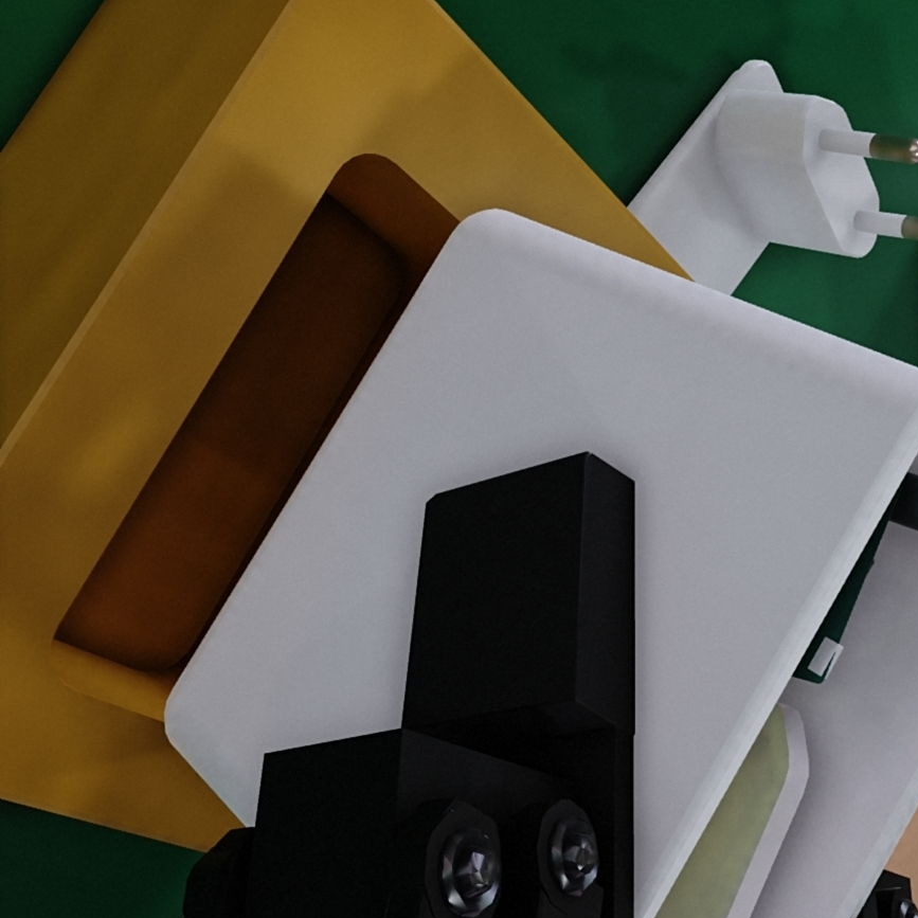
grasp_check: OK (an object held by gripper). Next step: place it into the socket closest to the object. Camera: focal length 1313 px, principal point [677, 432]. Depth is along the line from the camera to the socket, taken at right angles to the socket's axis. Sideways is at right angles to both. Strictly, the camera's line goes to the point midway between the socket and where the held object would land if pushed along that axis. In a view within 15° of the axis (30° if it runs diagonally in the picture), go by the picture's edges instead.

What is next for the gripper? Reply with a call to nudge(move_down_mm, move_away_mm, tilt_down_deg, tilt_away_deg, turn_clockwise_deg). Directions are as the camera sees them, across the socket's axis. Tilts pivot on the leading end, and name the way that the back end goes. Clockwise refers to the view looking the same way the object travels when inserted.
nudge(-0.6, -0.5, -7, 0, 4)
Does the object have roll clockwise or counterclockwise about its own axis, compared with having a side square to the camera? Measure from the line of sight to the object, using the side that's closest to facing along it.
Counterclockwise
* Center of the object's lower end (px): [416, 508]
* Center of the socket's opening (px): [320, 460]
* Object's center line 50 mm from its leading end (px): [778, 751]
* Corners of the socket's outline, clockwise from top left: [361, 132], [544, 297], [283, 763], [27, 674]
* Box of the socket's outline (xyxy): [27, 132, 544, 763]
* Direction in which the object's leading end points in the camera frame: [-0.69, -0.34, 0.64]
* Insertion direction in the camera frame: [-0.74, -0.23, 0.63]
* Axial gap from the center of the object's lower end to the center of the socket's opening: 1.68 cm
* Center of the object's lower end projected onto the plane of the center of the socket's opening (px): [322, 467]
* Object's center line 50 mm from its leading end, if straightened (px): [811, 681]
